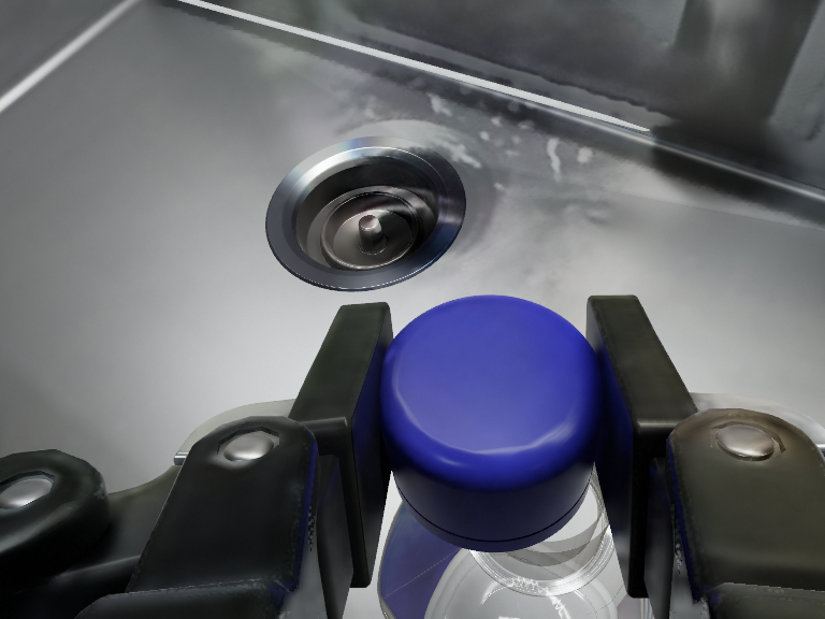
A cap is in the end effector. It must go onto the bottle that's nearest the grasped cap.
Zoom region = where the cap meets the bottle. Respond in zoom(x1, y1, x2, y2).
zoom(280, 229, 670, 619)
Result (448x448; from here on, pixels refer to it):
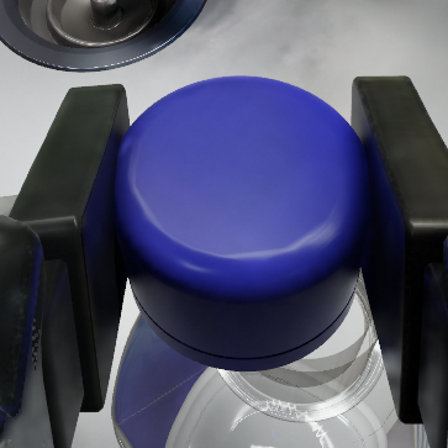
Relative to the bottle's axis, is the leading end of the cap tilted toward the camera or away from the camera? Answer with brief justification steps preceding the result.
If it were straight, the cap would be seen about 21° from end-on
It's seen about 29° from end-on
Its top leans 29 - 21 = 8° away from the camera, so its leading end points toward the camera
So: Toward
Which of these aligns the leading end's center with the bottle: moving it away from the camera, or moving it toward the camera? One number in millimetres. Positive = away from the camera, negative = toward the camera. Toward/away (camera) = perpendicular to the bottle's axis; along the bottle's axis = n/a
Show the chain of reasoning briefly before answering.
Leading end at [241, 261], bottle at [302, 284]
Gap along the axis ≈ 15.5 mm
Pushed straight on, it lands at [243, 299]
Its miss has a component of 19.7 px toward the camera
Scale that way ≈ 6.56 px/mm
Offset = 19.7 / 6.56 = 3.0 mm
So: 3.0
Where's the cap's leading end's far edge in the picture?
[247, 168]
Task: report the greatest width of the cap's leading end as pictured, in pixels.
229 px
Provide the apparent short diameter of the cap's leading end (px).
204 px
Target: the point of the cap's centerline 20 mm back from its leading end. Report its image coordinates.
[238, 174]
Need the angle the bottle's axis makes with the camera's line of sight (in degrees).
20°
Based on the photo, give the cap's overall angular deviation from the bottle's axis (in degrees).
8°
